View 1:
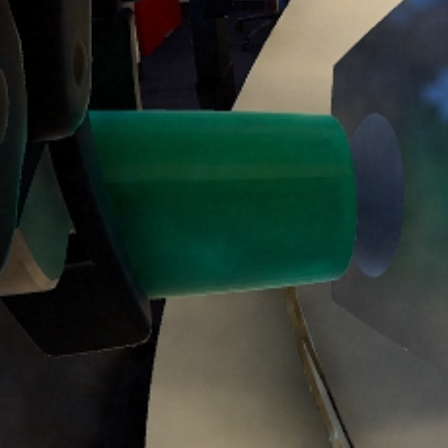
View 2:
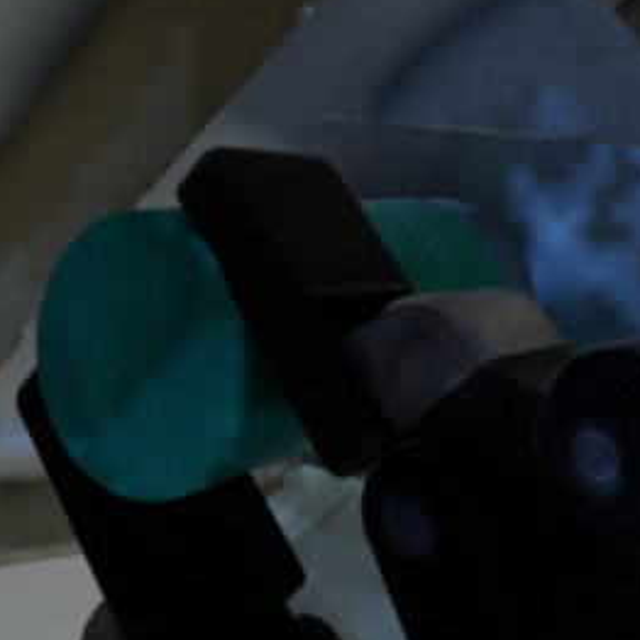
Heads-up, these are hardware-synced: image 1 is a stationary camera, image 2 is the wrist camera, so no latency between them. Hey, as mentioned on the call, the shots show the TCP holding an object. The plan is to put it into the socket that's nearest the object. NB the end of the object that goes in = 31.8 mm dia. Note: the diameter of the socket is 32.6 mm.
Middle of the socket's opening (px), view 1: [367, 195]
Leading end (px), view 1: [328, 198]
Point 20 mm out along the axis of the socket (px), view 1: [268, 193]
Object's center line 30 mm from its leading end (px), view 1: [172, 203]
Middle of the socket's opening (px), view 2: [442, 296]
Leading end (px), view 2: [416, 297]
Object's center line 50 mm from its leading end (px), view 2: [195, 344]
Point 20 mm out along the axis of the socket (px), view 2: [383, 309]
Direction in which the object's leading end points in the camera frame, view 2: [0.47, 0.02, 0.88]
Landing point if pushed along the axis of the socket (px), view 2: [439, 292]
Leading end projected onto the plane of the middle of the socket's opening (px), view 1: [366, 198]
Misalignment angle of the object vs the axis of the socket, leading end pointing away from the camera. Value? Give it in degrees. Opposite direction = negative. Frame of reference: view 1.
+1.3
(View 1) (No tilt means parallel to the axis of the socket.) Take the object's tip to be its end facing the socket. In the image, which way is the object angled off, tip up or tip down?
Tip up
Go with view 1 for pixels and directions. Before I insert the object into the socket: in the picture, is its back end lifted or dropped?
Dropped
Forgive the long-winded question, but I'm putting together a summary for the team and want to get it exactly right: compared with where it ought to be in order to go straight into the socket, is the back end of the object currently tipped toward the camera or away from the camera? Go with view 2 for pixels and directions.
Away
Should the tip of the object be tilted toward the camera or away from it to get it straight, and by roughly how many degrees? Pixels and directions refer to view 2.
Away from the camera, 3.4°
